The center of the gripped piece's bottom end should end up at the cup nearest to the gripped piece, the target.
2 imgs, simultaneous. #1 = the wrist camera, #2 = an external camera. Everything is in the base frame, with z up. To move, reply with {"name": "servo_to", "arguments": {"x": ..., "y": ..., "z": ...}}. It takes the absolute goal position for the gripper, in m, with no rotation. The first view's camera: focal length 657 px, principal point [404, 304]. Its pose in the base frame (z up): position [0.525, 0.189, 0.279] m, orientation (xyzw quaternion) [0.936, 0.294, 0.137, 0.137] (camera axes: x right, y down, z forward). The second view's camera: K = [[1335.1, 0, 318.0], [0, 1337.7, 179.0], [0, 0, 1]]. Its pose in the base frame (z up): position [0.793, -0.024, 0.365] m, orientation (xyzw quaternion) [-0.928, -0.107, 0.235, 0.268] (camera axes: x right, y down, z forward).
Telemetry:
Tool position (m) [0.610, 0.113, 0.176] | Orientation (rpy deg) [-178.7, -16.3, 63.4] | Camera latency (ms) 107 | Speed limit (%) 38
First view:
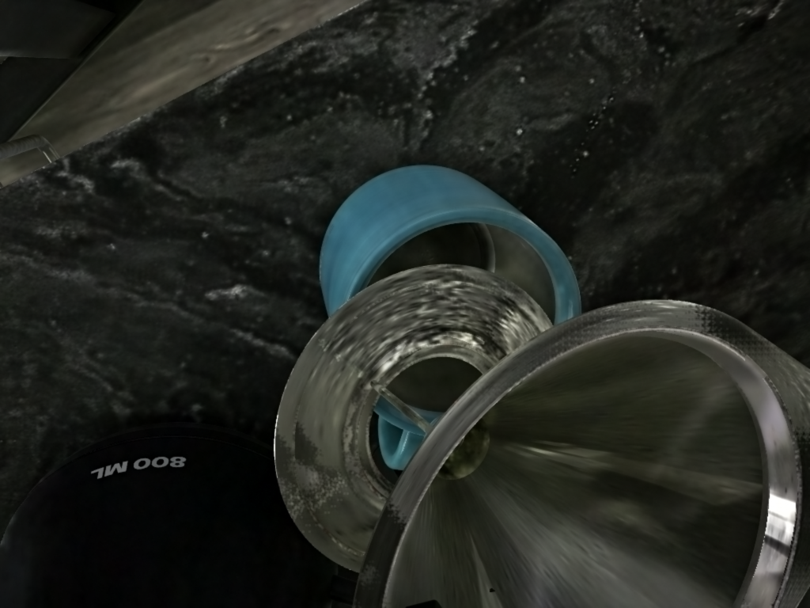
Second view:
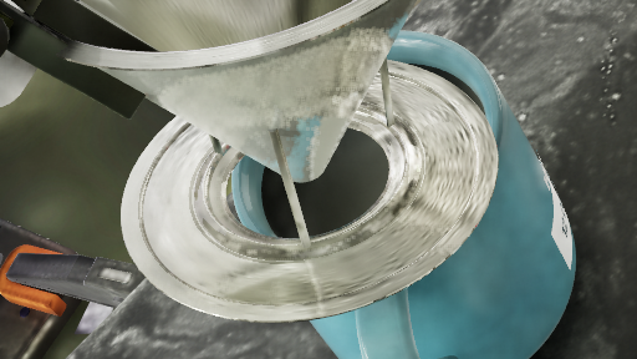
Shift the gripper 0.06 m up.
{"name": "servo_to", "arguments": {"x": 0.610, "y": 0.113, "z": 0.236}}
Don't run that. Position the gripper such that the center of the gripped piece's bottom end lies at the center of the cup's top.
{"name": "servo_to", "arguments": {"x": 0.609, "y": 0.139, "z": 0.156}}
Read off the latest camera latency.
107 ms
